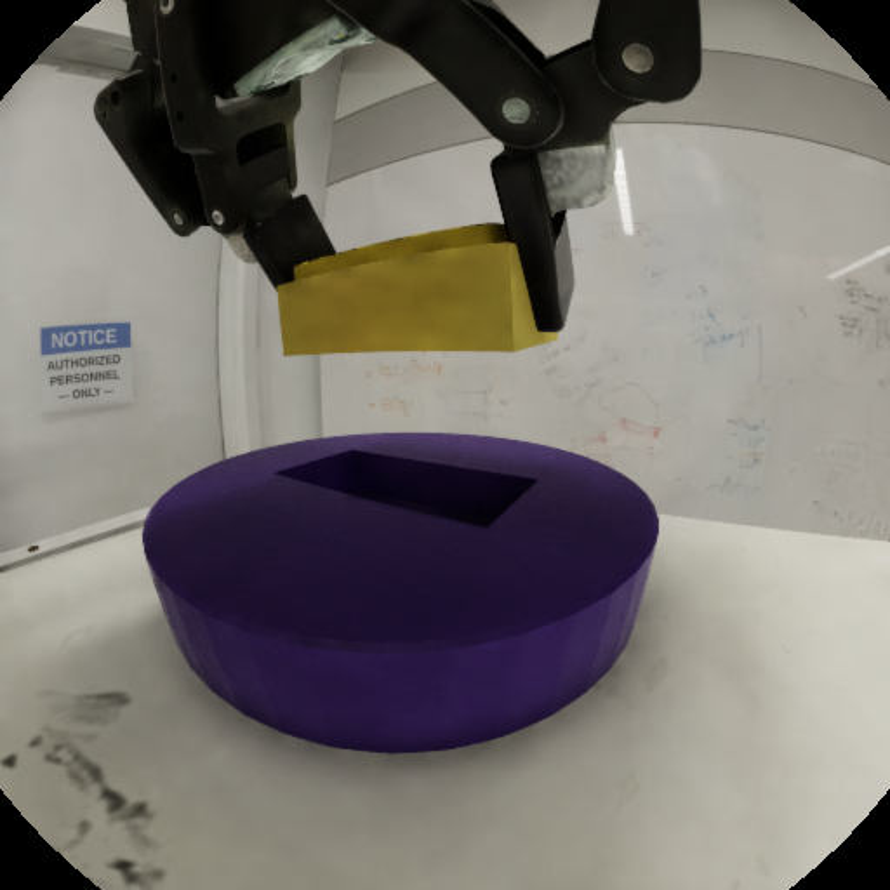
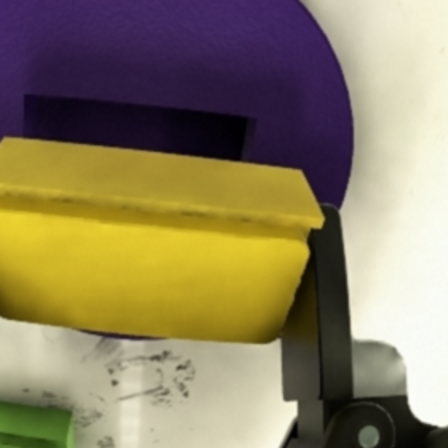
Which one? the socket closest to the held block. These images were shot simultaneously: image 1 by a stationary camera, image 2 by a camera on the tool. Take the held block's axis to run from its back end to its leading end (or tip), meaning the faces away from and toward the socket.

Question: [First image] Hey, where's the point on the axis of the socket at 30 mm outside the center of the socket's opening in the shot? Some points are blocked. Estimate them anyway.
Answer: (397, 364)
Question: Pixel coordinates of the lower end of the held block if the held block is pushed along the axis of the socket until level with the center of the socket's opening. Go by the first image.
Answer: (414, 480)
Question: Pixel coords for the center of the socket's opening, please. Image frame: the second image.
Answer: (134, 162)
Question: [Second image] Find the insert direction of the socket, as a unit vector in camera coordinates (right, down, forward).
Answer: [-0.05, -0.40, 0.91]
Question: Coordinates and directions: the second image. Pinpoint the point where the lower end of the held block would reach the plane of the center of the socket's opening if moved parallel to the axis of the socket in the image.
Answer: (151, 165)
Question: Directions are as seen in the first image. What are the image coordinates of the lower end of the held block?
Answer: (413, 344)
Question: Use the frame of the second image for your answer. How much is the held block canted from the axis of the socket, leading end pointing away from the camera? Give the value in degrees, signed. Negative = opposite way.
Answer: -8
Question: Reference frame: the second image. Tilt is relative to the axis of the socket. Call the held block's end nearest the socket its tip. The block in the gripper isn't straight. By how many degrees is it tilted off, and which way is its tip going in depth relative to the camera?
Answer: 8°, tip toward the camera
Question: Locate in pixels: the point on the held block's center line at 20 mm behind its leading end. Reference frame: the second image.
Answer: (140, 273)
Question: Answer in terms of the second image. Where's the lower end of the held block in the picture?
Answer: (146, 216)
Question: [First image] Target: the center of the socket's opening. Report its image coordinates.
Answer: (398, 477)
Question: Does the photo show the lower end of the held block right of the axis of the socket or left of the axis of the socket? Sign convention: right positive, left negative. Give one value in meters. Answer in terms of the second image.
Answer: 0.005
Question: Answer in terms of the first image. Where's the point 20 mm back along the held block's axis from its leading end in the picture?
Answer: (408, 264)
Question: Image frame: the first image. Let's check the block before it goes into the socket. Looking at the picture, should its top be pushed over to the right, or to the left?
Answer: Right
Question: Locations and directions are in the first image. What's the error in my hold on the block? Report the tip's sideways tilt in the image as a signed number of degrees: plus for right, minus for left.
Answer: 4°
